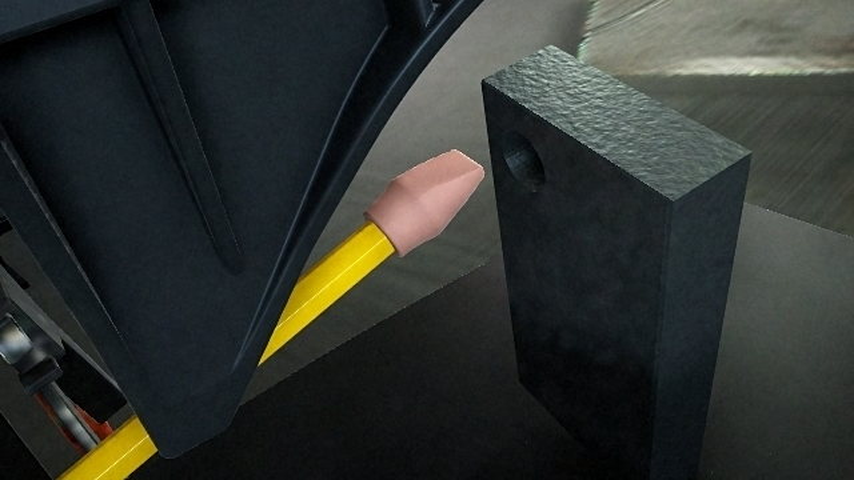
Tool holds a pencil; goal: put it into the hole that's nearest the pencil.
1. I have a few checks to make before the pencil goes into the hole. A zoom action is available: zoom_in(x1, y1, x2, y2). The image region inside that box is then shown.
zoom_in(190, 0, 570, 380)
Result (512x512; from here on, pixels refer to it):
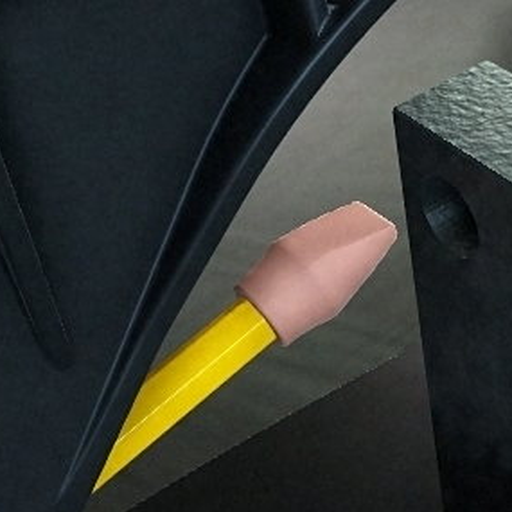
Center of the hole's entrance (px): [448, 217]
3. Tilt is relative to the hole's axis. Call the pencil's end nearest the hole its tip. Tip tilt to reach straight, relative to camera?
6° away from the camera.
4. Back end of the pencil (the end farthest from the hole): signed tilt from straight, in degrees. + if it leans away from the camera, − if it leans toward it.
6°
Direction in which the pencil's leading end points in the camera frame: [0.75, -0.64, 0.19]
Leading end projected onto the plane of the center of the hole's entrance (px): [452, 176]
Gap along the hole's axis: 1.35 cm
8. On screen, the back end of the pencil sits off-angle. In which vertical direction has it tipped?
Down
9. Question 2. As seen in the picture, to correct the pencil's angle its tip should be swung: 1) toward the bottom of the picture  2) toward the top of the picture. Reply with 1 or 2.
1
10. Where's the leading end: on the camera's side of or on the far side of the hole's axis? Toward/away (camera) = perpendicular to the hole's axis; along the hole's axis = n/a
Camera's side
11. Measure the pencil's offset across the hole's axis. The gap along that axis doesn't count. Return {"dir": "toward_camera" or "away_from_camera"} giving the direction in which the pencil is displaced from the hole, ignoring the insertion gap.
{"dir": "toward_camera"}
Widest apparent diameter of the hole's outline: 94 px
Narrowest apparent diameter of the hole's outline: 43 px
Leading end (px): [379, 216]
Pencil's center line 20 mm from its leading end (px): [275, 303]
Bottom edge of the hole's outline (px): [471, 258]
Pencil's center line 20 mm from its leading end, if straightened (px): [263, 279]
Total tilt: 12°
